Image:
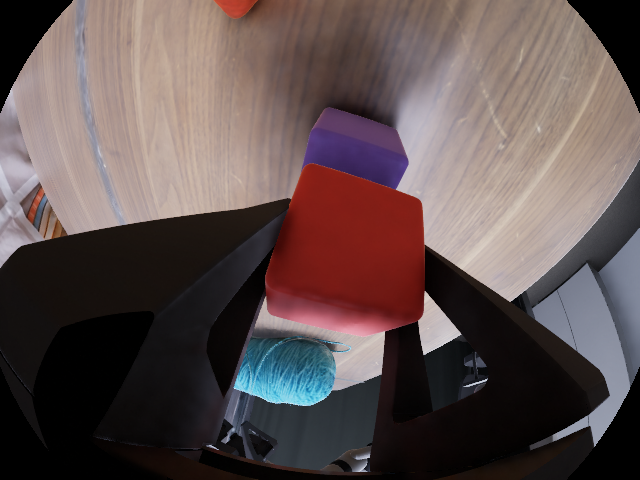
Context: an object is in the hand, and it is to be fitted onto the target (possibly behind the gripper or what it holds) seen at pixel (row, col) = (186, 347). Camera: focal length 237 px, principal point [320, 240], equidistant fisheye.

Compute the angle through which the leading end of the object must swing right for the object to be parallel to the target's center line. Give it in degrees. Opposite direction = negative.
-3
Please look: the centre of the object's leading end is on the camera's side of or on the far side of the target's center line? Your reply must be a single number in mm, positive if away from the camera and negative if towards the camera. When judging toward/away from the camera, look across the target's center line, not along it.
+2.7
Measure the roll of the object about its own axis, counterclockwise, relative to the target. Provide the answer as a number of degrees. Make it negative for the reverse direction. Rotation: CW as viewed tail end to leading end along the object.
-1
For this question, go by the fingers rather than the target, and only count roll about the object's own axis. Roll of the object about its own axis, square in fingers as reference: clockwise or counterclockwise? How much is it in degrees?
0°
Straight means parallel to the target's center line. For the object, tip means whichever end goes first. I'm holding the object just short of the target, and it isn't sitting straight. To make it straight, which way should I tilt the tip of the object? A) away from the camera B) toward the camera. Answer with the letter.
A
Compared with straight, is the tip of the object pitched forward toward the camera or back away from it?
The tip is pitched forward toward the camera.
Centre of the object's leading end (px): [350, 212]
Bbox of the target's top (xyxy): [293, 130, 410, 232]
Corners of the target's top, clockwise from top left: [311, 130], [410, 162], [373, 232], [293, 208]
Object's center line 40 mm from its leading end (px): [331, 315]
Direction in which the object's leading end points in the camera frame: [0.20, -0.84, 0.50]
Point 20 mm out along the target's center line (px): [343, 216]
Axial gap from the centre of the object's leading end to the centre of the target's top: 14.1 mm
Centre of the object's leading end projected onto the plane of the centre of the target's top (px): [351, 192]
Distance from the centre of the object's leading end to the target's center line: 3.5 mm
